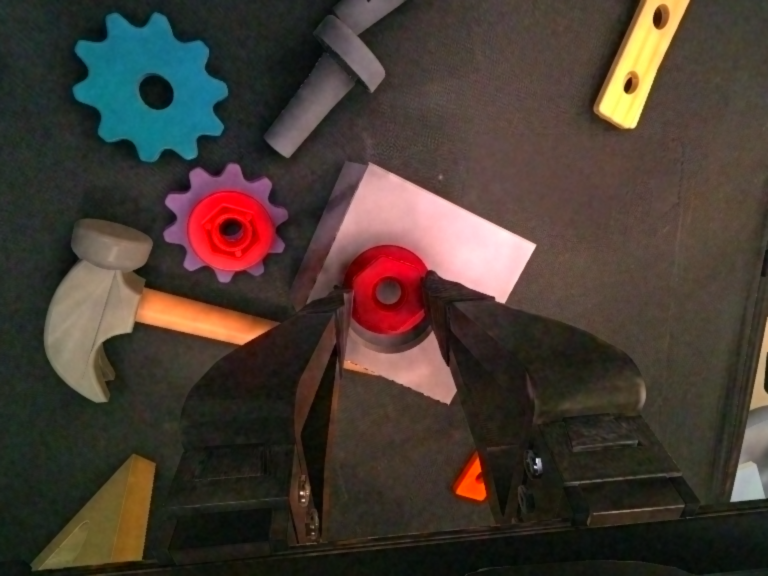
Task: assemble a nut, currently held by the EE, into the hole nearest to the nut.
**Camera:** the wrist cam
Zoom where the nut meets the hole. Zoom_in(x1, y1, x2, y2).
zoom_in(260, 150, 520, 410)
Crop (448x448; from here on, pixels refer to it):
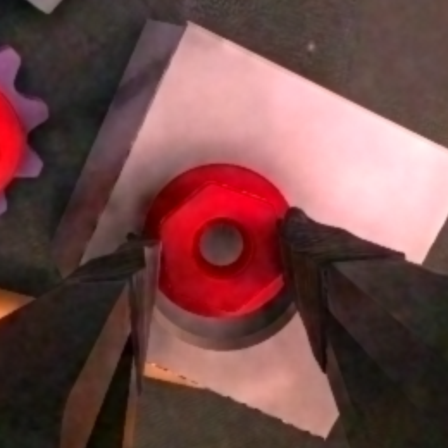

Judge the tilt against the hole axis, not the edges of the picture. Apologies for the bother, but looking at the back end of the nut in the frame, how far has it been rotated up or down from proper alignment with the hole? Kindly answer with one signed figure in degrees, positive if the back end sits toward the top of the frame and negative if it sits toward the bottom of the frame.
+6°

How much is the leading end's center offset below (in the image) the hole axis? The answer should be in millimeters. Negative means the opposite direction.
-7.1

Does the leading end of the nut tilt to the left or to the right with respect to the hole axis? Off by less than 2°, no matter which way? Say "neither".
neither

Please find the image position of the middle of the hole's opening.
(224, 269)

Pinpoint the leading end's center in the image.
(219, 241)

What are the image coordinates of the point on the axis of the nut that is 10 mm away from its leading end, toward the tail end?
(221, 246)

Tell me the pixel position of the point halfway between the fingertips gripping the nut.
(217, 235)

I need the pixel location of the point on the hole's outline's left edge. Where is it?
(138, 270)

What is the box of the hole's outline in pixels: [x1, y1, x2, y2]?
[138, 184, 310, 350]

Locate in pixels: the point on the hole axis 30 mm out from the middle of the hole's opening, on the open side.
(231, 310)

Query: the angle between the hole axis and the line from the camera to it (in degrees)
15

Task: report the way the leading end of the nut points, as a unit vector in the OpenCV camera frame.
[-0.03, -0.11, 0.99]

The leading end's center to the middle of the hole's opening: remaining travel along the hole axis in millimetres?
1.7 mm

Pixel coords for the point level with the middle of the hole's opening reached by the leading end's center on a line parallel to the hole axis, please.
(219, 239)
